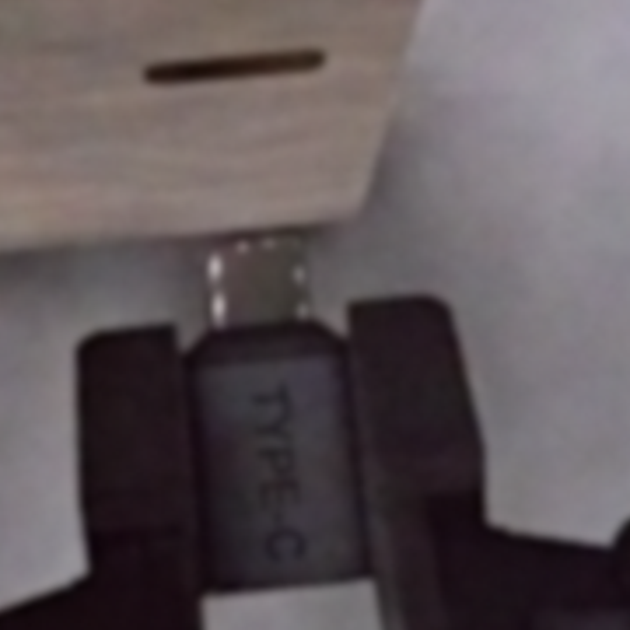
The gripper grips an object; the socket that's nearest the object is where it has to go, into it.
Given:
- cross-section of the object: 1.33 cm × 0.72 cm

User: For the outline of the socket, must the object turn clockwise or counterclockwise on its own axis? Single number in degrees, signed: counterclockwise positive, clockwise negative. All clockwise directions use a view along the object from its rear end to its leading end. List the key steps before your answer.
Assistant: Across its leading end, its midline runs from (199, 249) to (304, 238)
Matched to the socket, that would run from (199, 249) to (304, 238)
So it's rolled about 0°
So: 0
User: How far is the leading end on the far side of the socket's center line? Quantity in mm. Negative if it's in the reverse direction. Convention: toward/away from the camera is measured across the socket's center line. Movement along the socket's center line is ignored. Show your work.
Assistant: Leading end at (252, 243), socket at (234, 67)
Gap along the axis ≈ 13.6 mm
Pushed straight in, it lands at (236, 73)
Its miss has a component of 6.2 px away from the camera
Scale that way ≈ 2.81 px/mm
Offset = 6.2 / 2.81 = 2.2 mm
So: 2.2
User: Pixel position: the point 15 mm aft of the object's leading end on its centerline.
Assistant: (273, 438)
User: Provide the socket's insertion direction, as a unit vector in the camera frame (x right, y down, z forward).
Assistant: [-0.09, -0.95, 0.31]
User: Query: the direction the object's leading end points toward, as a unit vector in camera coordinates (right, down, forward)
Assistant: [-0.10, -0.93, 0.35]
